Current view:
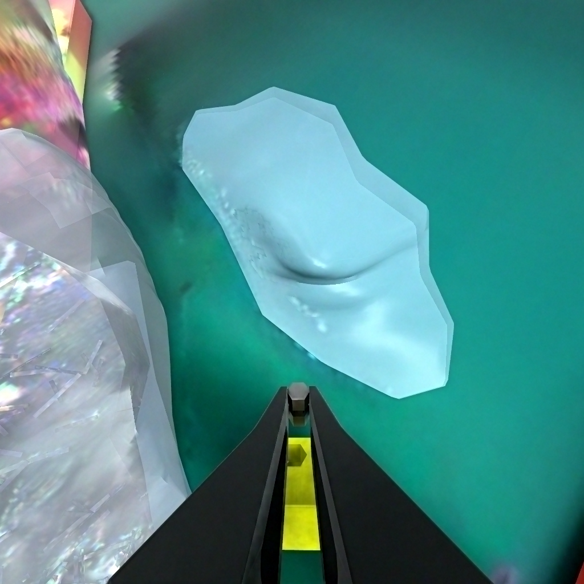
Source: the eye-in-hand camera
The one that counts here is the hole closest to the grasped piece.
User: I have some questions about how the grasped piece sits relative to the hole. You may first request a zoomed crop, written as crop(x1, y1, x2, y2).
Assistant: crop(240, 330, 380, 470)
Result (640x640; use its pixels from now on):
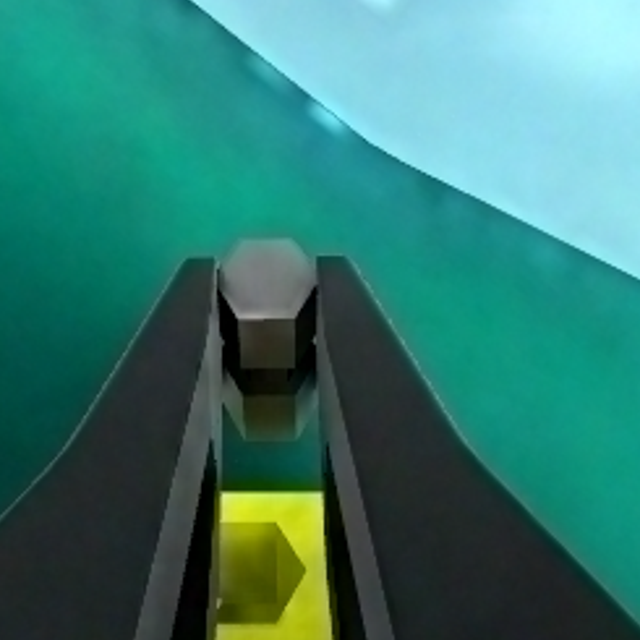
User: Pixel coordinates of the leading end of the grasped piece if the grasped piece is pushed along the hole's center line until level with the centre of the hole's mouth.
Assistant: (275, 573)
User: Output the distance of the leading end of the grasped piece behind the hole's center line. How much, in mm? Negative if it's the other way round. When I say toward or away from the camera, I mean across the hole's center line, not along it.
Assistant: -1
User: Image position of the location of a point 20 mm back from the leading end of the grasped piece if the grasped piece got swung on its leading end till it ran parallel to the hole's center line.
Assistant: (266, 231)
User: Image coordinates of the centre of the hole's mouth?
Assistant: (245, 570)
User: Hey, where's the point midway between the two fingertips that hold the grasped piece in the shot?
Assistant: (268, 306)
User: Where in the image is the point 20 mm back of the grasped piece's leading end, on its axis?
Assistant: (265, 272)
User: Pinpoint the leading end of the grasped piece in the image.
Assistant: (270, 401)
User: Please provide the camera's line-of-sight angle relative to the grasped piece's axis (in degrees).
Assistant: 32°
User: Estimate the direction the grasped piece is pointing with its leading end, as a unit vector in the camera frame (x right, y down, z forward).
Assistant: [0.04, 0.86, 0.51]
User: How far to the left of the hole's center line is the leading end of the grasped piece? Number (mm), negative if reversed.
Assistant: -3
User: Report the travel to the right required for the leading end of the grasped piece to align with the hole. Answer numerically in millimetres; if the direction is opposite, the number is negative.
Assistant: -3
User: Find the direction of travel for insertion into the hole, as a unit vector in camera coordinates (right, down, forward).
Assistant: [0.03, 0.96, 0.28]
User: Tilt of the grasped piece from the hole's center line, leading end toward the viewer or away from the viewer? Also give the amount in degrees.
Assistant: away, 15°
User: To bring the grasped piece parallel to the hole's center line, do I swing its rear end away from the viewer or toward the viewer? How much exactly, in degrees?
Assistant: away, 15°
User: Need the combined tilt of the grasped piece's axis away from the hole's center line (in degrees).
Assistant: 15°
